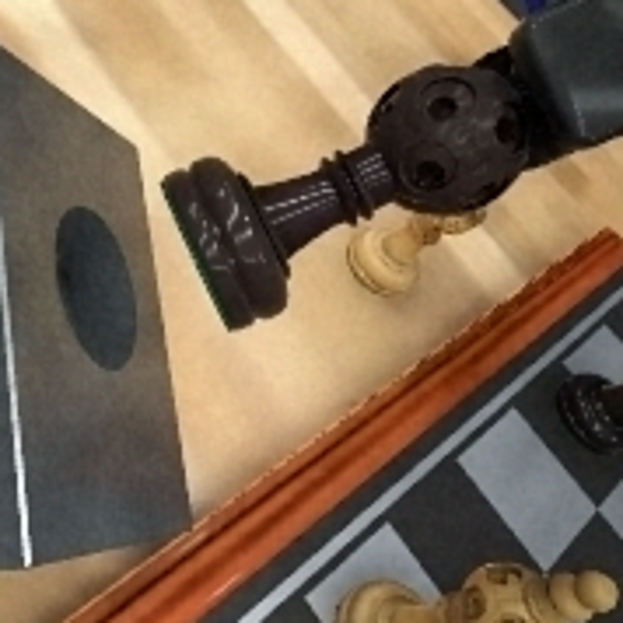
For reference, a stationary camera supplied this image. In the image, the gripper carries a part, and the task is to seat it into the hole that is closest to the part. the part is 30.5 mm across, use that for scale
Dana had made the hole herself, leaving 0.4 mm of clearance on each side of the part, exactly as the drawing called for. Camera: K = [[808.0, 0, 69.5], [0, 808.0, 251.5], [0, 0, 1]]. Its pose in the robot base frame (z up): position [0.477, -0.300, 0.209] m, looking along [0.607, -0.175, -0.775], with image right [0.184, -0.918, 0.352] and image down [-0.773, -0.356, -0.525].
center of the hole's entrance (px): (99, 286)
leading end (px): (194, 256)
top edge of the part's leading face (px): (157, 178)
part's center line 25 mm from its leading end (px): (328, 195)
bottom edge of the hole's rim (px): (120, 370)
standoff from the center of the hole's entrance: 18.6 mm
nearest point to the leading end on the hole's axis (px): (192, 263)
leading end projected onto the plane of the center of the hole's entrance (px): (101, 279)
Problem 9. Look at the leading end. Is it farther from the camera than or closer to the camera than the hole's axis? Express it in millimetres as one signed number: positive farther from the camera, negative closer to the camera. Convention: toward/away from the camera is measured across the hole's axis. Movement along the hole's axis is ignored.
1.6
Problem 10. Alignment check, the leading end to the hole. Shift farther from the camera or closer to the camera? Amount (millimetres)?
1.6 mm closer
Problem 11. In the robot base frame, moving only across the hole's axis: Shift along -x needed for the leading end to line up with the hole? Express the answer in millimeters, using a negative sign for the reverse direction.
1.9
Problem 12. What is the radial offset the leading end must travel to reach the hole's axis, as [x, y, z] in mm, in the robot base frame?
[-1.9, 0.2, 0.3]
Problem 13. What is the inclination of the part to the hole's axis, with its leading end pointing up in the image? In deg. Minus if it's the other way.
-10
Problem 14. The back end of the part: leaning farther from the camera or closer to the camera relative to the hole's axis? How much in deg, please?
16 degrees farther
